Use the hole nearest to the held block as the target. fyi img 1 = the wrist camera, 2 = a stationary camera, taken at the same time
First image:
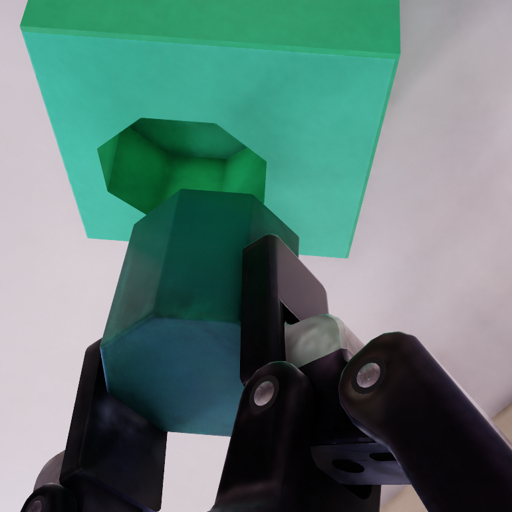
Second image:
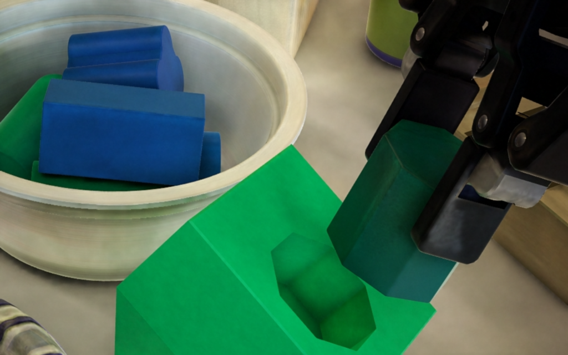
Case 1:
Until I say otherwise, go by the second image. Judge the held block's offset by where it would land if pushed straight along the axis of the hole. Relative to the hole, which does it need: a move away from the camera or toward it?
toward
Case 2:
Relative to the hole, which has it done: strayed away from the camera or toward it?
away
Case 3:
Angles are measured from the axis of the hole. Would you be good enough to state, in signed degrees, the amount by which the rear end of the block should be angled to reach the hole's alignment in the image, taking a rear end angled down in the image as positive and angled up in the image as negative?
+16°
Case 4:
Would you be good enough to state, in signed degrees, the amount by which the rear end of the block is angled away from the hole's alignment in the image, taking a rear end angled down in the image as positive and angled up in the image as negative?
-16°
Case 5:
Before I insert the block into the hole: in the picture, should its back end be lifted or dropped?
Dropped
